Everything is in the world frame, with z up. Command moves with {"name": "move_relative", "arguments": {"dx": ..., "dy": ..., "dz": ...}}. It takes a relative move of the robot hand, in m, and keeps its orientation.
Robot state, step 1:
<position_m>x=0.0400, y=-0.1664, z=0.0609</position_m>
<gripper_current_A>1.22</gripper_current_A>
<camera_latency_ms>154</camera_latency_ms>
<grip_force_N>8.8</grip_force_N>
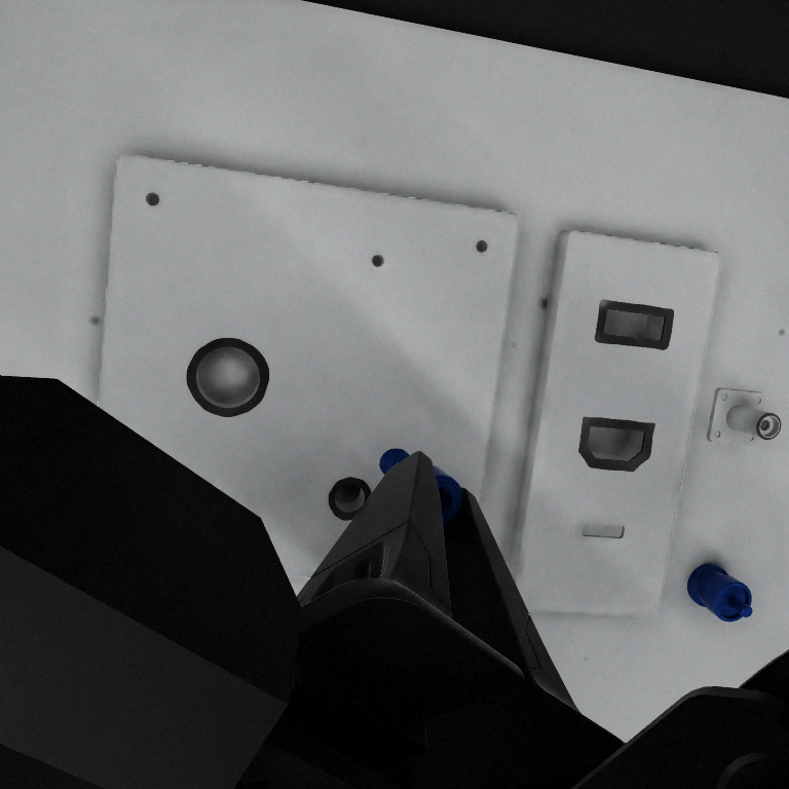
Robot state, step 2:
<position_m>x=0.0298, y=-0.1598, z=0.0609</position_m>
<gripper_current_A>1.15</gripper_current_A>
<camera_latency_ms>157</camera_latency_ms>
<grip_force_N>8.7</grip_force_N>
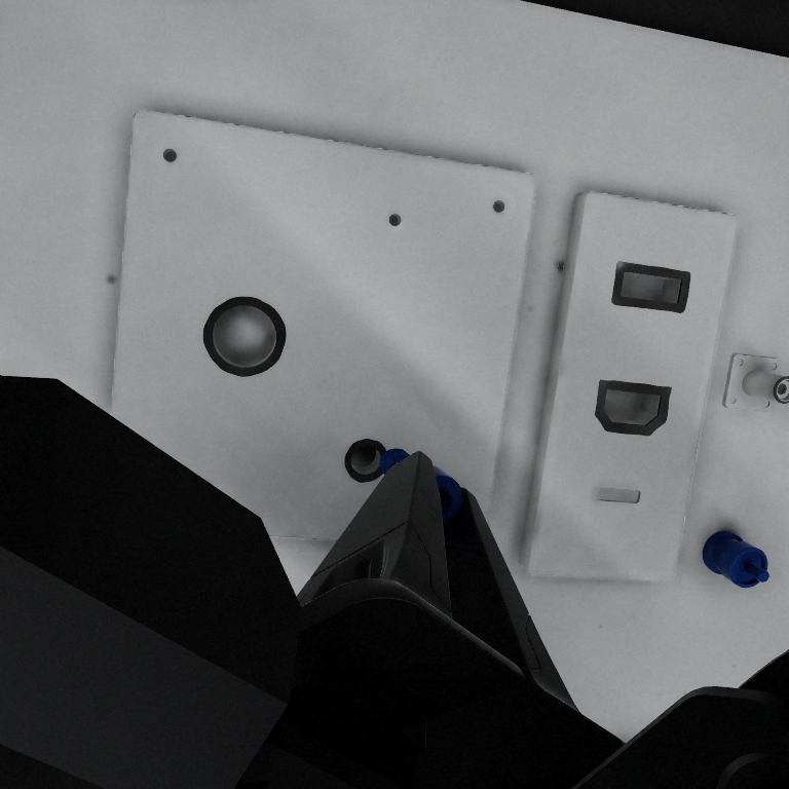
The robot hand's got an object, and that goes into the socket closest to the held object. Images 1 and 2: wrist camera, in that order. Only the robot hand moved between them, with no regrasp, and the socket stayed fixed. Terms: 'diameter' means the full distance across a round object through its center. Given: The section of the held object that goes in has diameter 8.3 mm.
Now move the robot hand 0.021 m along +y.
{"name": "move_relative", "arguments": {"dx": 0.0000, "dy": 0.0210, "dz": 0.0000}}
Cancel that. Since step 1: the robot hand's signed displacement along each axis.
x=-0.0102, y=0.0066, z=0.0000
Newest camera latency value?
157 ms
